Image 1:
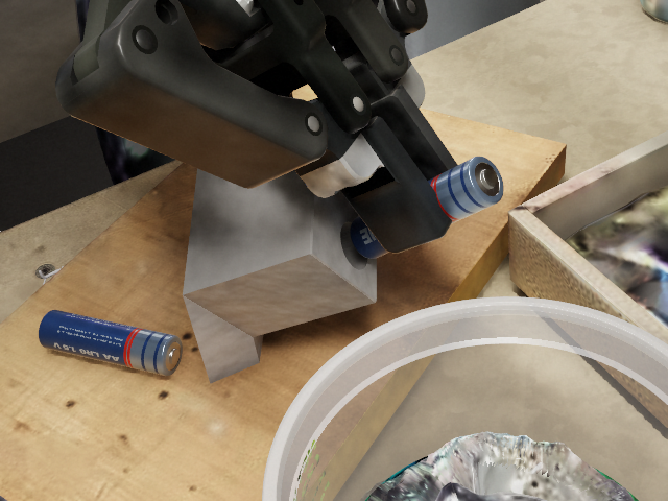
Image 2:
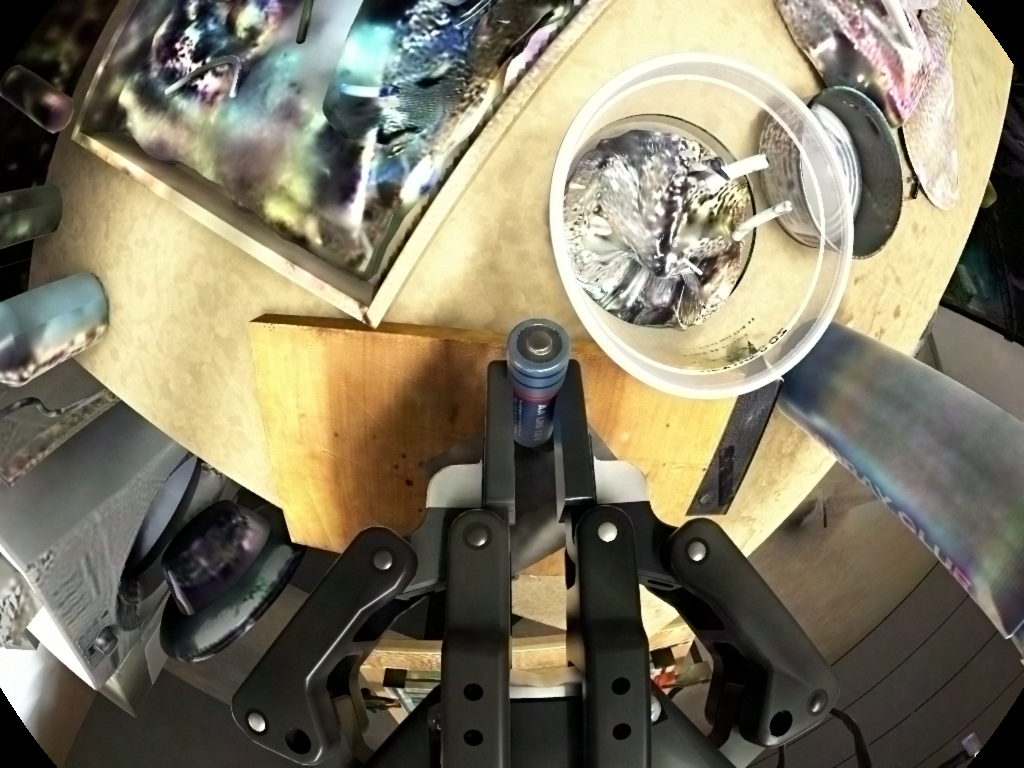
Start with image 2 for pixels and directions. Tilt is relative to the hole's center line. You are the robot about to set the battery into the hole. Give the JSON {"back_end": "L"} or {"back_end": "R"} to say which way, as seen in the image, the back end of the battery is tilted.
{"back_end": "R"}
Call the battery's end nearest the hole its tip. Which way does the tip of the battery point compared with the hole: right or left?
Left
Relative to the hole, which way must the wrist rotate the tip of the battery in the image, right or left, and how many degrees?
Right, 9 degrees
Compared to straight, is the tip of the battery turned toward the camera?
No
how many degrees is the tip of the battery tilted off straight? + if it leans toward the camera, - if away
-15°
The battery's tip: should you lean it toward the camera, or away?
toward
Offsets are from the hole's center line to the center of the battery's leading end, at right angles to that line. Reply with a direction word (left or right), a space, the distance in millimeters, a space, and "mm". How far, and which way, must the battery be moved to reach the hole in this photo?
right 4.2 mm
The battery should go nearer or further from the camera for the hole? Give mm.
Nearer, 1.8 mm.
